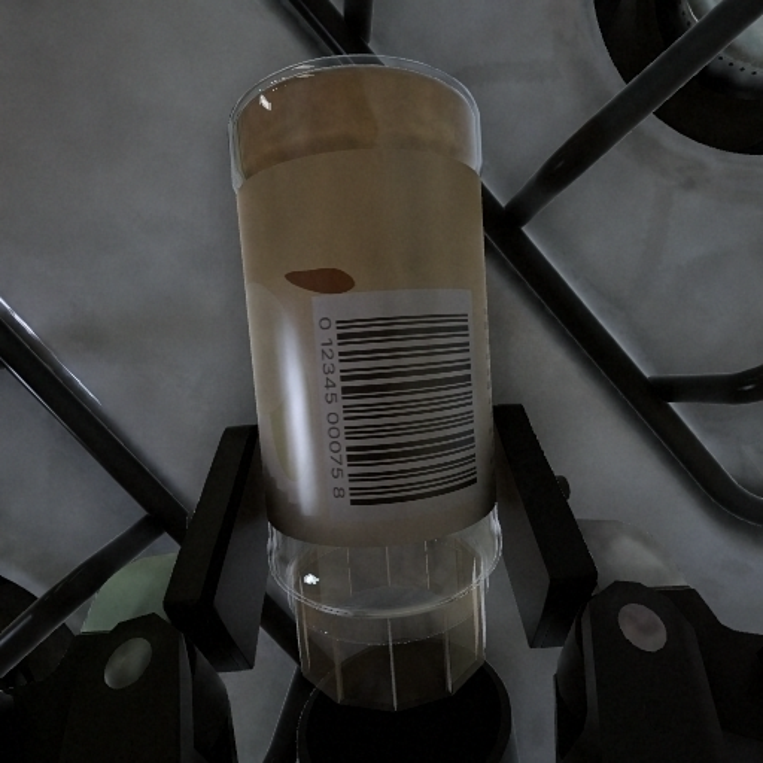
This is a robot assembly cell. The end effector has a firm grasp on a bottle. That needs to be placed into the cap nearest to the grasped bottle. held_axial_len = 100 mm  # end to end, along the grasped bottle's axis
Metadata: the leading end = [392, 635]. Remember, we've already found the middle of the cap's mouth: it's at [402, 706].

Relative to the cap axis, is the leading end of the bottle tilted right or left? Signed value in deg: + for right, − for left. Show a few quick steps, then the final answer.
Leading end at [392, 635]
50 mm back along its center line: [374, 391]
If it were straight, that would be at [350, 394]
The difference has a component of 23.8 px right
At about 5.14 px/mm, that's 23.8 / 5.14 = 4.6 mm
Its back end leans asin(4.6 / 50) = 5° that way, so its leading end points left
Final answer: -5
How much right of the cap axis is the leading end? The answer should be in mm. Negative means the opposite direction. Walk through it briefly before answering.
Leading end at [392, 635], cap at [402, 706]
Gap along the axis ≈ 15.6 mm
Pushed straight in, it lands at [404, 705]
Its miss has a component of 1.7 px right
Scale that way ≈ 4.86 px/mm
Offset = 1.7 / 4.86 = 0.3 mm
Final answer: 0.3
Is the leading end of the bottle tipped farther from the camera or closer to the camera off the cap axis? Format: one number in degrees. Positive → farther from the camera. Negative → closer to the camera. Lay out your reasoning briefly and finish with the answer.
If it were straight, the bottle would be seen about 56° from end-on
It's seen about 56° from end-on
Its back end leans 56 - 56 = 0°
Final answer: 0
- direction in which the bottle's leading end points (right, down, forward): [0.07, 0.99, 0.09]
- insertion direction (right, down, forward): [0.16, 0.98, 0.08]
